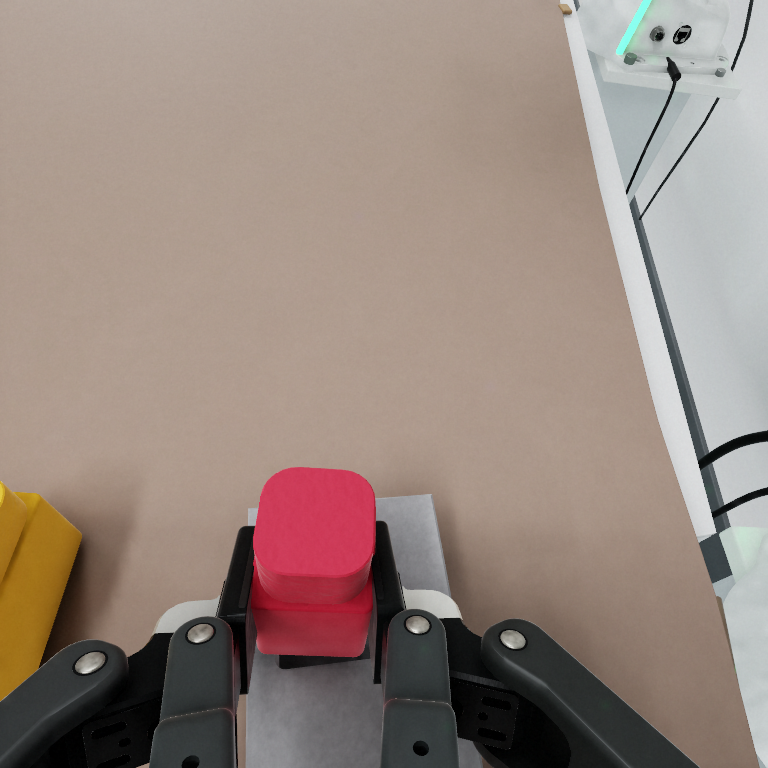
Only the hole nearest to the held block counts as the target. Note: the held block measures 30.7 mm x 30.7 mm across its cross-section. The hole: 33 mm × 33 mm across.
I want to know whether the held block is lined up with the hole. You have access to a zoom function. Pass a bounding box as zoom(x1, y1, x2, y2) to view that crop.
zoom(180, 470, 450, 740)
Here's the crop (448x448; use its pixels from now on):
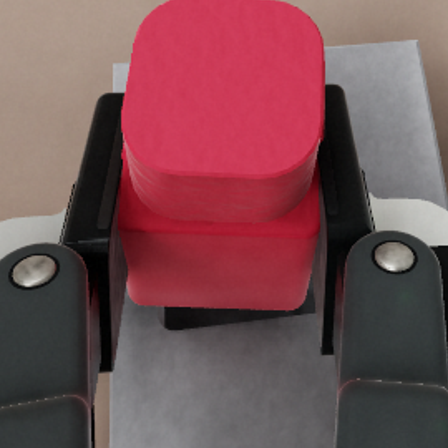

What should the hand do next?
Swing the held block's rear end 5.8 deg toward the bottom of the picture, pivoting on its bottom. Twist it 8.4 deg counterclockwise, as seen from its rear end. Shift the held block 0.41 cm right. Then guide it straight in.

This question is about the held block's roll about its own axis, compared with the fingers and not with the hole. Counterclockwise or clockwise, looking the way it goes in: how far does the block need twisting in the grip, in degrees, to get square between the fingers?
counterclockwise, 4.3 degrees

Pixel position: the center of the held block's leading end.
[224, 217]

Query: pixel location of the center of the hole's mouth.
[246, 222]

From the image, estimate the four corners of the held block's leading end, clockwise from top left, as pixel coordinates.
[151, 132], [310, 140], [305, 312], [125, 305]

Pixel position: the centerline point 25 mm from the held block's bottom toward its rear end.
[225, 165]

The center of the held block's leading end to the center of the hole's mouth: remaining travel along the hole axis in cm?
Unclear from nearly end-on: probably 0.00 to 1.90 cm. A look from the side would help.

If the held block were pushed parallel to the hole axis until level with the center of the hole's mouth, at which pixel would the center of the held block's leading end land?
[224, 221]
